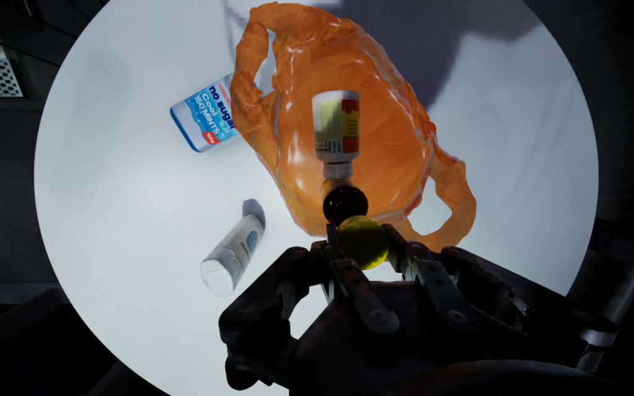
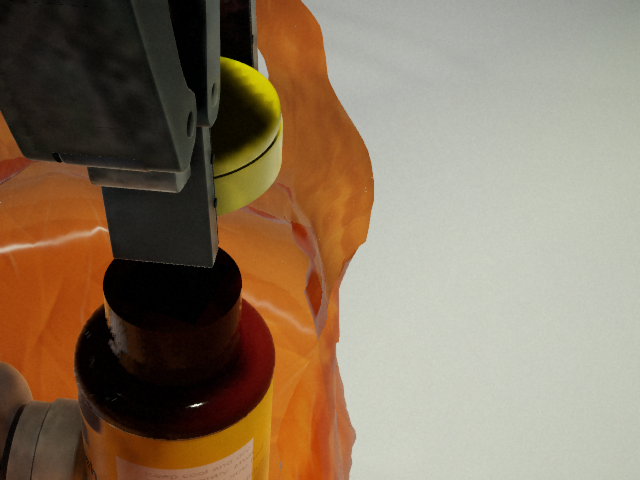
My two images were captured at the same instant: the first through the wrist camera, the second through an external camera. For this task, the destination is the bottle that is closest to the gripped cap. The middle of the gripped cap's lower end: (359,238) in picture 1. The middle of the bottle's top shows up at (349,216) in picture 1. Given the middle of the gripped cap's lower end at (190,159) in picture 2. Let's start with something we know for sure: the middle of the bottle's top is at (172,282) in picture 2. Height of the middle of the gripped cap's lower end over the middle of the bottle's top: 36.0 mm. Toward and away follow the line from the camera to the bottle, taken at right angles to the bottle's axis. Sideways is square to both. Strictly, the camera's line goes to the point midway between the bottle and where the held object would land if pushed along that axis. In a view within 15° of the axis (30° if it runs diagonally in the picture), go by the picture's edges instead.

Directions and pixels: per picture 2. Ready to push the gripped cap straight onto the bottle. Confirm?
No. Swing the gripped cap's tail end 4° right, pivoting on its leading end. Shift the gripped cap 4.6 mm left. Then push it straight on.
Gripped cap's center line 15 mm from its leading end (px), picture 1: (363,247)
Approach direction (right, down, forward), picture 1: [0.00, -0.30, 0.95]
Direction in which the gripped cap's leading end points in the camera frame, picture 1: [0.00, -0.24, 0.97]
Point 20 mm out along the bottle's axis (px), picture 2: (170,219)
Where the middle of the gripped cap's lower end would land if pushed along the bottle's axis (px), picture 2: (192,277)
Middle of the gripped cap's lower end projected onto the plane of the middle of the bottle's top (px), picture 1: (351,220)
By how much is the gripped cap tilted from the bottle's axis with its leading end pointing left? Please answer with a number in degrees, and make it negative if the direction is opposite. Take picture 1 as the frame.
1
